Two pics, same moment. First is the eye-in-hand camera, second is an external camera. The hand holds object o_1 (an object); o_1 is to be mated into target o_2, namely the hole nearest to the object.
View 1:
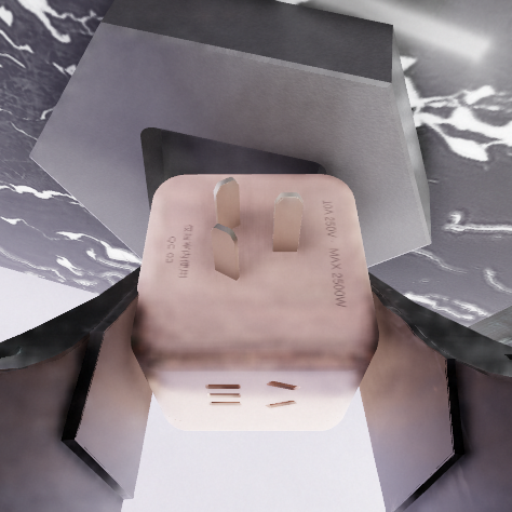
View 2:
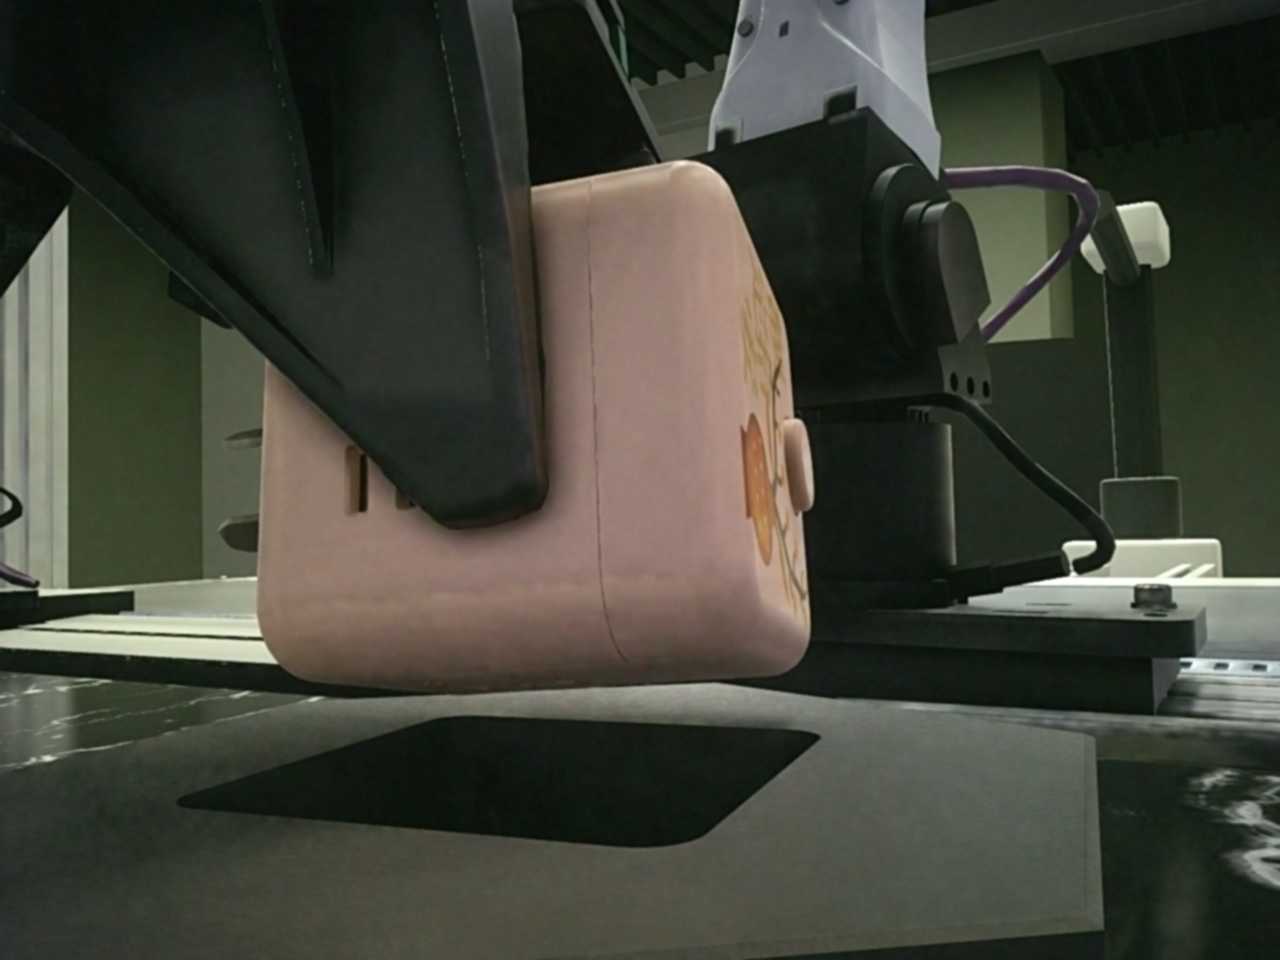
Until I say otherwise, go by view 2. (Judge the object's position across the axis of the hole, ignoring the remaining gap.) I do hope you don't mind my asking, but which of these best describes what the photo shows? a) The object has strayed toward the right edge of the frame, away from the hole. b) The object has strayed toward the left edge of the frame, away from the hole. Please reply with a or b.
a
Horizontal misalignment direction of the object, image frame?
right
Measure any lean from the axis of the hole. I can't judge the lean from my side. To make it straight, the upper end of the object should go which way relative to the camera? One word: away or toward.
toward
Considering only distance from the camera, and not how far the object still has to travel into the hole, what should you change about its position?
Move it closer to the camera
